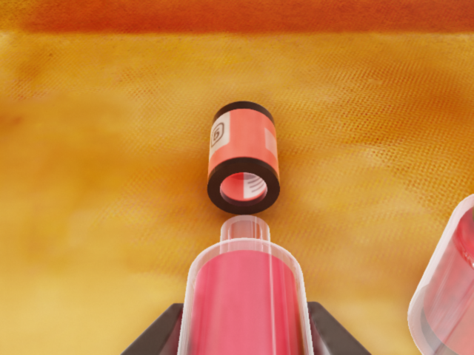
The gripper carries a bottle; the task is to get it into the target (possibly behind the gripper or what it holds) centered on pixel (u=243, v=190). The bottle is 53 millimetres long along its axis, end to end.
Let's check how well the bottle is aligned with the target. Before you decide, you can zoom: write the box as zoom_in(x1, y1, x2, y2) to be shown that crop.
zoom_in(130, 95, 390, 355)
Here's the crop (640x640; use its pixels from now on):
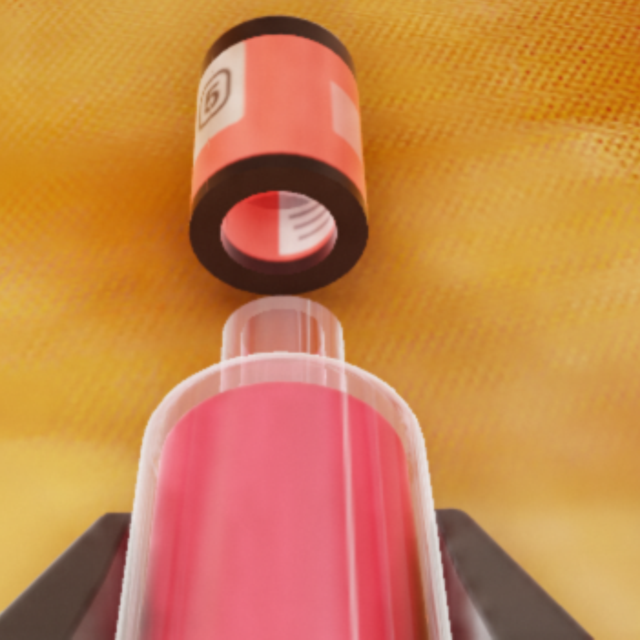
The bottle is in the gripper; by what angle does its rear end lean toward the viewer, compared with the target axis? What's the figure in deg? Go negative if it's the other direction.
0
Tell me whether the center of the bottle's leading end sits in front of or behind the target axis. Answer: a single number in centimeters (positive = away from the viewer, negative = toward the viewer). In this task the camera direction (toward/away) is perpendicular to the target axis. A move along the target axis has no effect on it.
-0.16
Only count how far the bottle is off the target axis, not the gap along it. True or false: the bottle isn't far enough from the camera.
True
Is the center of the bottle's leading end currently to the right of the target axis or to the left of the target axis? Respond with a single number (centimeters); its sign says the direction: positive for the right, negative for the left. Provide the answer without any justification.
+0.04
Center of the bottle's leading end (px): [282, 336]
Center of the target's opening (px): [278, 234]
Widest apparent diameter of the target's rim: 116 px
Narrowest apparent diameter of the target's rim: 83 px
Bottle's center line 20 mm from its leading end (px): [283, 493]
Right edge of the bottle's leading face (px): [342, 336]
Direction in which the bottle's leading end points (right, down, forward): [0.01, -0.67, 0.74]
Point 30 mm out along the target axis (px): [279, 438]
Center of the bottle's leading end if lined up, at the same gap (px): [279, 346]
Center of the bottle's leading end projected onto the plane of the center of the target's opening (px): [281, 225]
